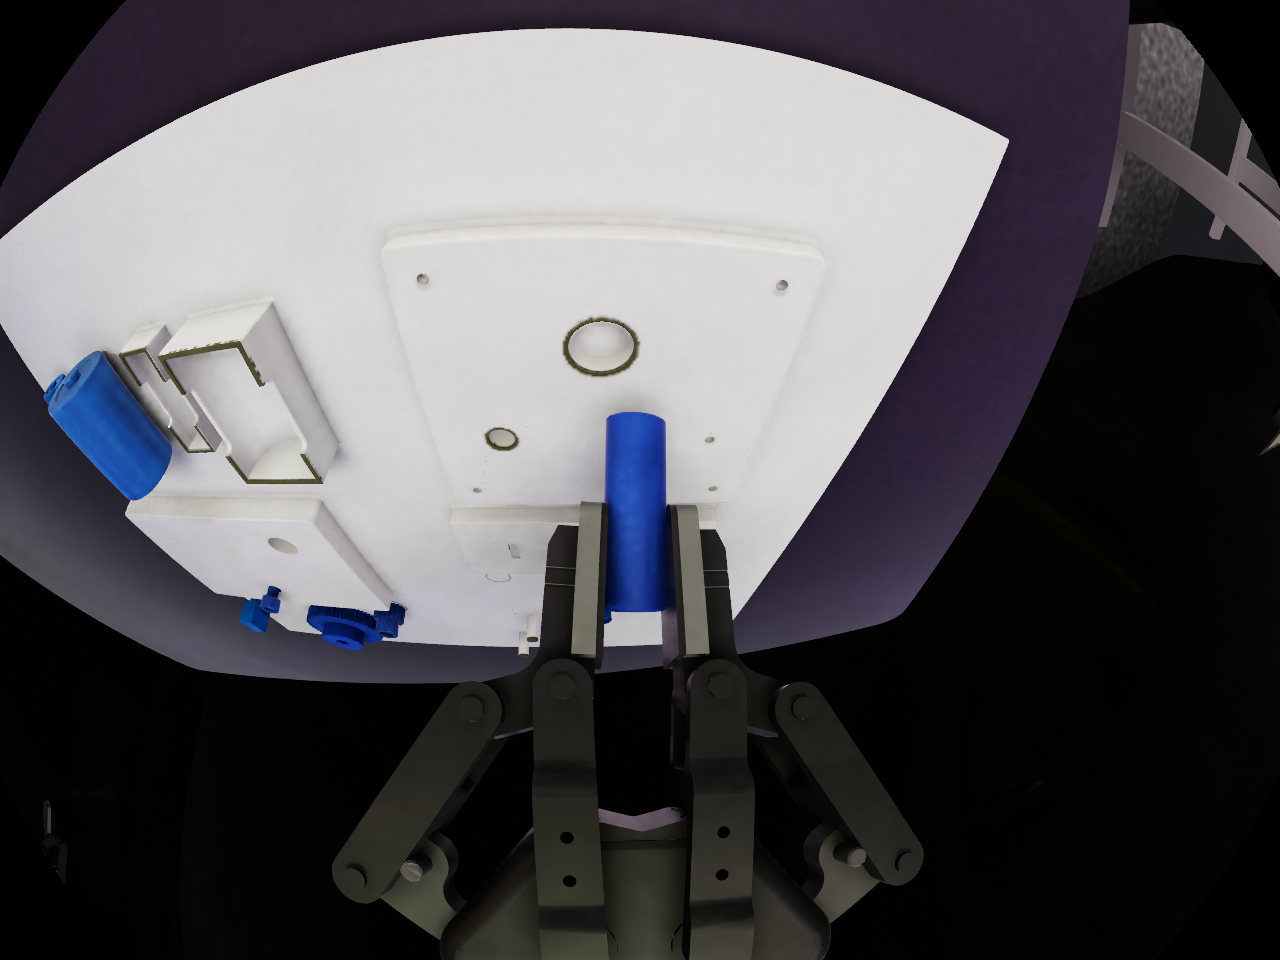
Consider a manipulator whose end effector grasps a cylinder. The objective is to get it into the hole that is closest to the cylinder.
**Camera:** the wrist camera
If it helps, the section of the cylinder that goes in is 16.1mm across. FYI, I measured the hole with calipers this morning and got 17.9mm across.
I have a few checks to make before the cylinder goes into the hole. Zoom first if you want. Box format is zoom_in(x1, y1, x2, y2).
zoom_in(350, 240, 840, 730)
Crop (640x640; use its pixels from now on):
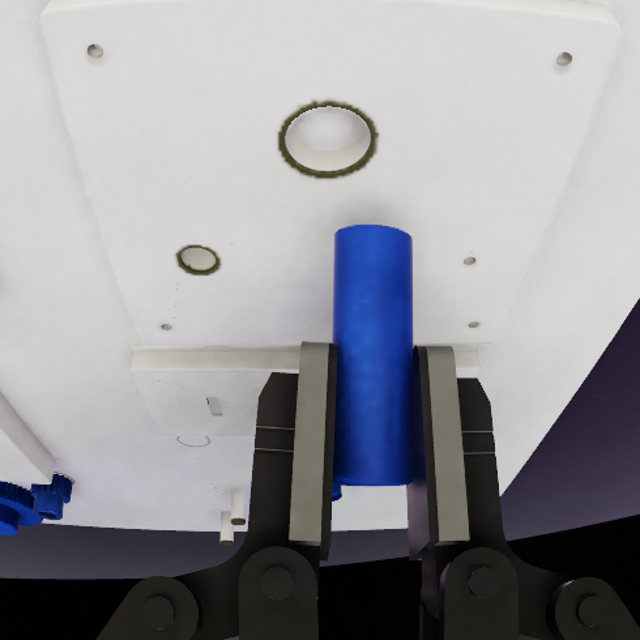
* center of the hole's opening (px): [327, 141]
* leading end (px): [373, 234]
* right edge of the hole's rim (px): [371, 139]
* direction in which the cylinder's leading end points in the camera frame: [0.01, -0.98, 0.18]
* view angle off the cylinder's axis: 73°
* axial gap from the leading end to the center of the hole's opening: 17.5 mm

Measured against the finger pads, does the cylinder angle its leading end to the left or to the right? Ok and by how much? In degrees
1° left

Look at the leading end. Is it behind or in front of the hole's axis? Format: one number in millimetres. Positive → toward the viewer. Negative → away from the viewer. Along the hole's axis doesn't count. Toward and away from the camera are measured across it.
-10.3

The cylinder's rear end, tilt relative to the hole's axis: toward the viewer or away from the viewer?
away

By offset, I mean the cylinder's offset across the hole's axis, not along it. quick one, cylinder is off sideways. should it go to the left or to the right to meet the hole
to the left
